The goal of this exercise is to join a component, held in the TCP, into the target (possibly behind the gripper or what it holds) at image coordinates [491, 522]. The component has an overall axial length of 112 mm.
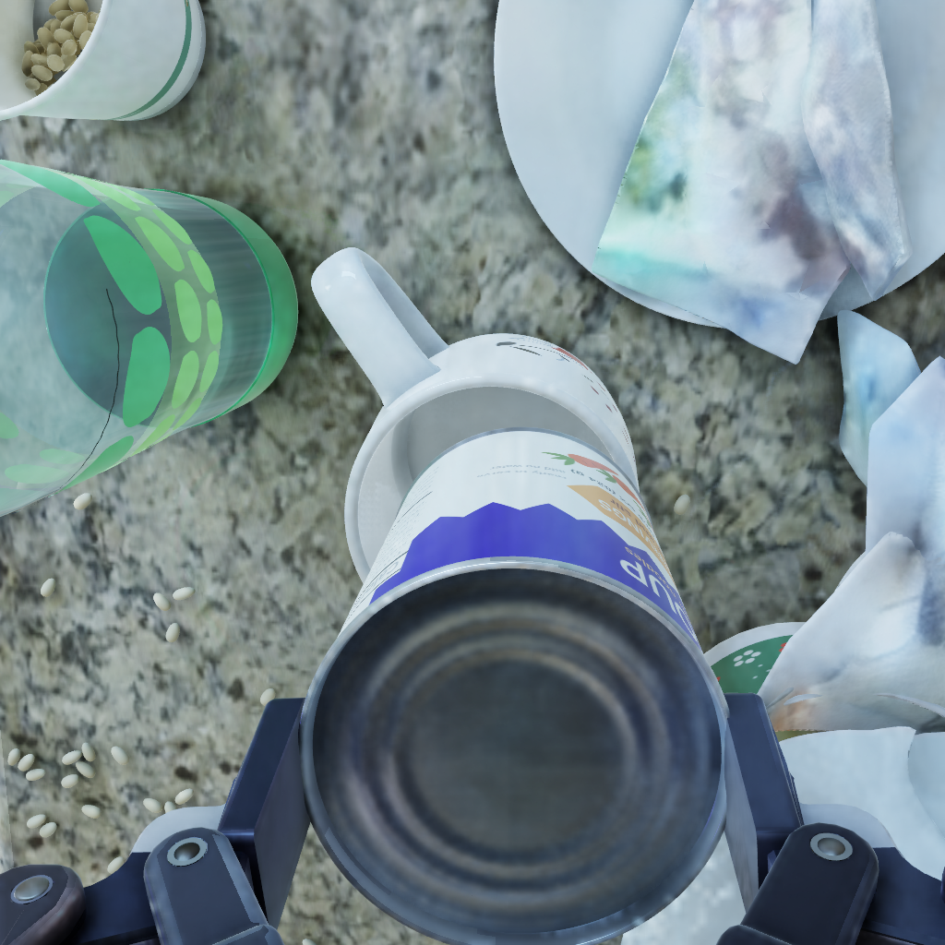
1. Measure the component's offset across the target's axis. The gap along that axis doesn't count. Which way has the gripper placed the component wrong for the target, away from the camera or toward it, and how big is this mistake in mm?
Away from the camera, 4.8 mm.

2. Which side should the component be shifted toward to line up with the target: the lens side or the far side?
the lens side

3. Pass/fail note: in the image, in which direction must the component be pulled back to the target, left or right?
Left

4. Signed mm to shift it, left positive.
10.1 mm
